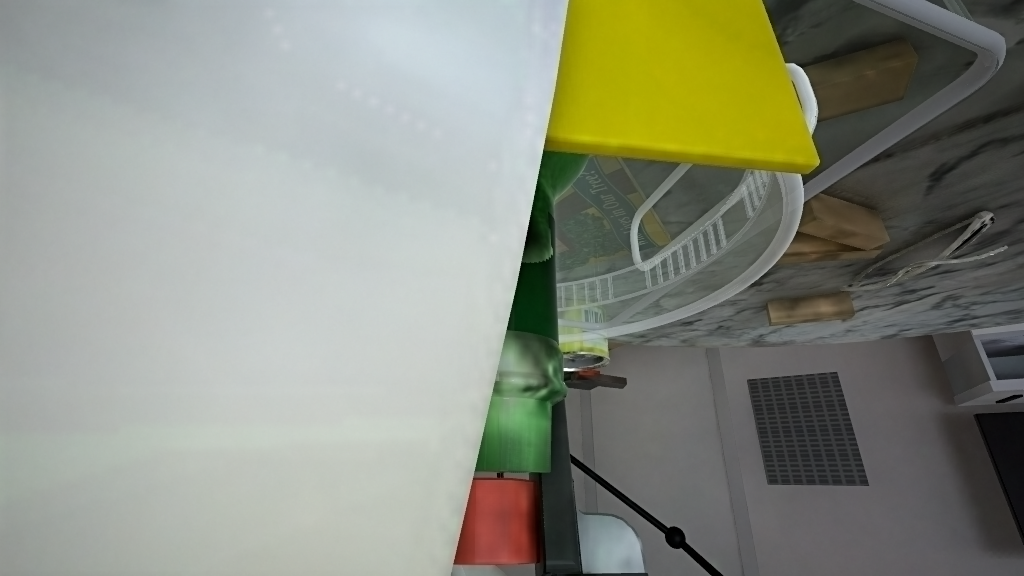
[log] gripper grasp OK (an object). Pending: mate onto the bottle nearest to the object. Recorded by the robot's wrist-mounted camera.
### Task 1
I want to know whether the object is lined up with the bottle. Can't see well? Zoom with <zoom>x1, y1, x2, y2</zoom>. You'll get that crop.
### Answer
<zoom>410, 366, 620, 576</zoom>
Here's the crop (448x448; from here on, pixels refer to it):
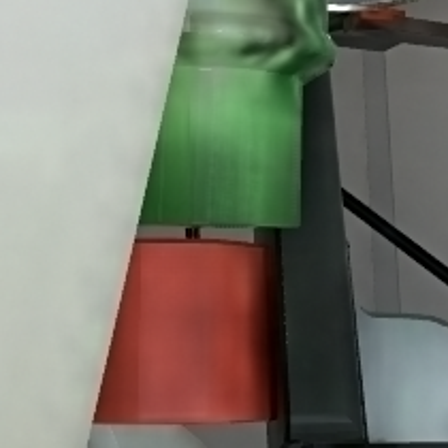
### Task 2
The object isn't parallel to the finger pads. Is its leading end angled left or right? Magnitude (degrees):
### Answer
right, 0.1°
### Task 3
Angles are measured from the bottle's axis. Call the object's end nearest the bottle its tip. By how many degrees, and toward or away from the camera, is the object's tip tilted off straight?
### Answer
6.4 degrees, away from the camera.
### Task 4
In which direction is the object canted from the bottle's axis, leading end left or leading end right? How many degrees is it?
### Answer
left, 0.5°
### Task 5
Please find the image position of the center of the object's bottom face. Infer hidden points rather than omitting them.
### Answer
x=163, y=251
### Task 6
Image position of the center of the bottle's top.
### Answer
x=191, y=226
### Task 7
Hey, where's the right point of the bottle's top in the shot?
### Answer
x=301, y=227
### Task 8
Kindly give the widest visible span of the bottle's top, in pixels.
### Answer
218 px
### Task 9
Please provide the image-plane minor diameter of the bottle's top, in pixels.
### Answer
3 px
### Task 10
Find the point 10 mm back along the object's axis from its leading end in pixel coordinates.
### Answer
x=161, y=365
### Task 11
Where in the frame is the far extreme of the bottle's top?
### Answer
x=190, y=228
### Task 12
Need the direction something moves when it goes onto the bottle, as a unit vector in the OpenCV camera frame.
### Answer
[0.01, -0.92, 0.39]
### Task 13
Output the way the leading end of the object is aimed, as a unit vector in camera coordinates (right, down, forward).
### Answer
[-0.01, -0.87, 0.49]
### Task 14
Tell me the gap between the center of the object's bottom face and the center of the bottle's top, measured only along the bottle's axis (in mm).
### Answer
2.2 mm
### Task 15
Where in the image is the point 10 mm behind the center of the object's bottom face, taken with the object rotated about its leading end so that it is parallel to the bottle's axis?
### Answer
x=160, y=364
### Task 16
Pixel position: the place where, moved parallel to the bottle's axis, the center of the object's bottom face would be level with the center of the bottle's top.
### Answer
x=164, y=227
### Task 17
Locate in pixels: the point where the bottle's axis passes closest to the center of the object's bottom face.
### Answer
x=191, y=252
